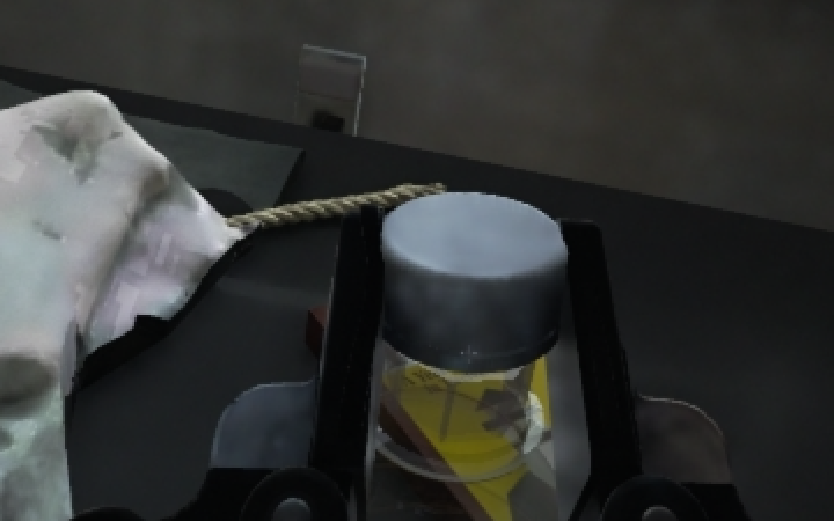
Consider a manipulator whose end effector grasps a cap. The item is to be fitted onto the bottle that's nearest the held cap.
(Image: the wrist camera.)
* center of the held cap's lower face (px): [467, 314]
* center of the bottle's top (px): [462, 332]
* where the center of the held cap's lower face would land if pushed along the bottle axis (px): [464, 326]
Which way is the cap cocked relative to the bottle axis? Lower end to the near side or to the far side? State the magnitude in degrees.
1.2 degrees to the near side
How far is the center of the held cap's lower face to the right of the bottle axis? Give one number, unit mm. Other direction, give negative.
0
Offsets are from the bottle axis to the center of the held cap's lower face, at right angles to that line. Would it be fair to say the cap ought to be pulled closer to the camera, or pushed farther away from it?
pulled
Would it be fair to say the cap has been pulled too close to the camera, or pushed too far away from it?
pushed
